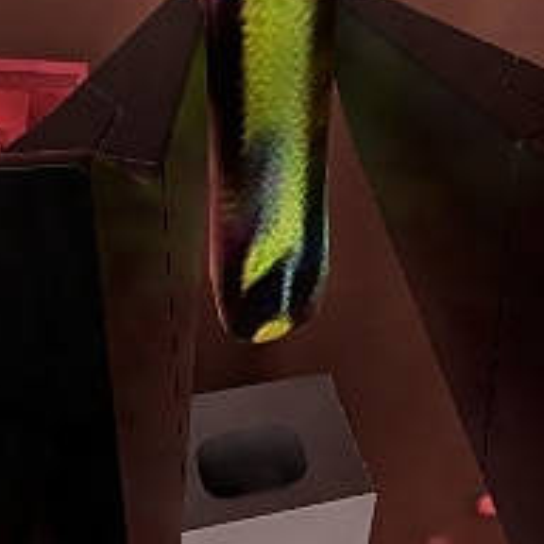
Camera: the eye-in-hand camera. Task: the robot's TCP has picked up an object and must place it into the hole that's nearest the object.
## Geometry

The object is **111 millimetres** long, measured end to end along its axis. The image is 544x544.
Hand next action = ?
Swing the object's tail end 3.8° to the right and 7.3° away from the viewer, pivoting on its leading end. Then guide it straight in.
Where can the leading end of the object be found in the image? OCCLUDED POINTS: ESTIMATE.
[268, 328]
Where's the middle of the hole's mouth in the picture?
[251, 459]
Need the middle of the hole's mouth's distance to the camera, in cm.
18.1 cm
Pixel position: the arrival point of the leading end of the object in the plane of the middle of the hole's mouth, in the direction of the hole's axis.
[254, 461]
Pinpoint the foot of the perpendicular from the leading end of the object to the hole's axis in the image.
[265, 326]
